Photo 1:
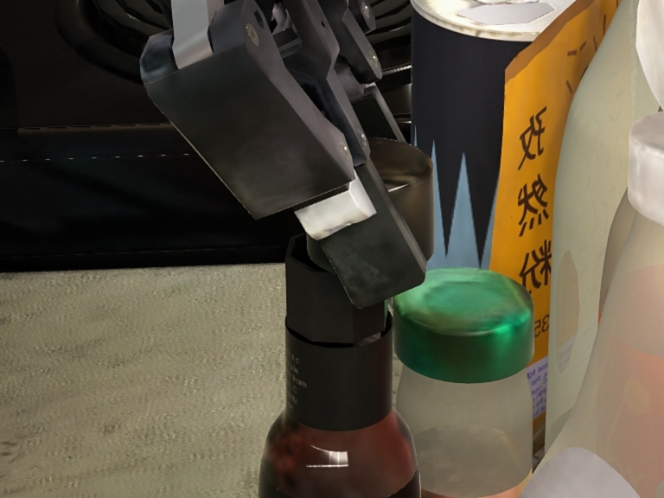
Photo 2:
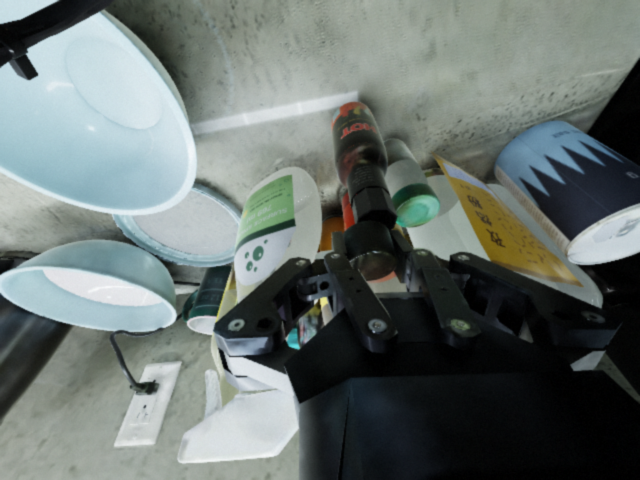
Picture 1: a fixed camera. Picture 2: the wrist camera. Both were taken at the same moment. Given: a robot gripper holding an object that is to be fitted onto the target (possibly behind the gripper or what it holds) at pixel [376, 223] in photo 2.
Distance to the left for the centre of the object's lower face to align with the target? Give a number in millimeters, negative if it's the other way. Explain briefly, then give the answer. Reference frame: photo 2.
Leading end at (364, 238), target at (376, 223)
Gap along the axis ≈ 4.5 mm
Pushed straight on, it lands at (363, 233)
Its miss has a component of 14.6 px to the left
Scale that way ≈ 1.45 px/mm
Offset = 14.6 / 1.45 = 10.1 mm
Final answer: -10.1
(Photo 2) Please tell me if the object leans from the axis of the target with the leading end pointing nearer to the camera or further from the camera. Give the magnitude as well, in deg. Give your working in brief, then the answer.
Leading end at (364, 238)
20 mm back along its center line: (369, 260)
If it were straight, that would be at (369, 261)
The difference has a component of 0.3 px nearer to the camera
At about 0.87 px/mm, that's 0.3 / 0.87 = 0.3 mm
Its back end leans asin(0.3 / 20) = 1° that way, so its leading end points further from the camera
Final answer: Further, 1 degree
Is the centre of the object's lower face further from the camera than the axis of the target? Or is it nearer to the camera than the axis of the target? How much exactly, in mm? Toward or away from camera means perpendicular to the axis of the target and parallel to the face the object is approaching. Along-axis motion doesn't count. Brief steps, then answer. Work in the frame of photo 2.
Photo 2: leading end at (364, 238), target at (376, 223)
Photo 1: leading end at (371, 248), target at (336, 249)
Let g be the gap along the axis, d the offset away from photo 2's camera, and s the offset to the right in photo 2
s ≈ -10.0 mm
In photo 2 it looks 8.1 mm out along the axis: 0.74 g + 0.68 d + 0.03 s = 8.1
In photo 1 it looks 9.2 mm across the axis (right is positive): 0.98 d - 0.19 s = 9.2
Solving: g = 4.5 mm, d = 7.4 mm
Final answer: Further, 7.4 mm
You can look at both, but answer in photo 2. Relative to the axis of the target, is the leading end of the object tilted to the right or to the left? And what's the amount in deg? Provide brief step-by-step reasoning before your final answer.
Leading end at (364, 238)
20 mm back along its center line: (369, 260)
If it were straight, that would be at (369, 261)
The difference has a component of 0.1 px to the right
At about 1.56 px/mm, that's 0.1 / 1.56 = 0.1 mm
Its back end leans asin(0.1 / 20) = 0° that way
Final answer: 0 degrees
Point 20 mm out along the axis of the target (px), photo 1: (335, 183)
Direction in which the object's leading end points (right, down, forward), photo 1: [0.03, 0.88, 0.47]
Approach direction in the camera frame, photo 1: [0.01, 0.88, 0.47]
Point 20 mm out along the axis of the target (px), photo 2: (382, 245)
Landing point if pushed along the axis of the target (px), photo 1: (371, 263)
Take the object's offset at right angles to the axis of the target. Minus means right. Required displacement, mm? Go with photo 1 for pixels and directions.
9.3 mm
